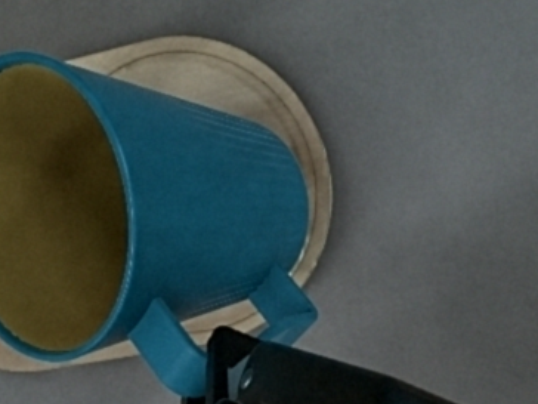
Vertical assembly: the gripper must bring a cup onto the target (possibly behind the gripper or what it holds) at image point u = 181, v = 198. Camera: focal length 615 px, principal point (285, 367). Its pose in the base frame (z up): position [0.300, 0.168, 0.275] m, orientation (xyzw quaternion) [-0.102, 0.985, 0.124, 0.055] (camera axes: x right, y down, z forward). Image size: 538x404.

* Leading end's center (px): (237, 211)
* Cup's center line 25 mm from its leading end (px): (197, 212)
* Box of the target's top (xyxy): [54, 51, 317, 332]
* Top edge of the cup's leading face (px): (234, 120)
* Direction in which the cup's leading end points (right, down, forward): [0.52, -0.22, 0.82]
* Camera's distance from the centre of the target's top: 28.8 cm
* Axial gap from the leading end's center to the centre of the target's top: 2.60 cm
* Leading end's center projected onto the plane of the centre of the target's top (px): (249, 212)

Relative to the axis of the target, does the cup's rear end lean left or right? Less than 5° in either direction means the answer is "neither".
Left

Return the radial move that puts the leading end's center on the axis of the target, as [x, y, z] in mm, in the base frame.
[31.1, 0.1, 0.0]

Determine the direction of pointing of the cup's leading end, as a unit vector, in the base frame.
[-0.39, -0.10, -0.91]

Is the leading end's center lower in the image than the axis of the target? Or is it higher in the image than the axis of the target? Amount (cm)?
0.58 cm lower

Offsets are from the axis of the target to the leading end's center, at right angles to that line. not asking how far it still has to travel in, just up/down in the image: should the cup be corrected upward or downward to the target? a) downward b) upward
b

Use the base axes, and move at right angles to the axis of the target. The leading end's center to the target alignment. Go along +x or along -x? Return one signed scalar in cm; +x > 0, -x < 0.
3.11

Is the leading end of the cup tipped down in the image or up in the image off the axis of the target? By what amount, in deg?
1° up
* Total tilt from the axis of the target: 24°
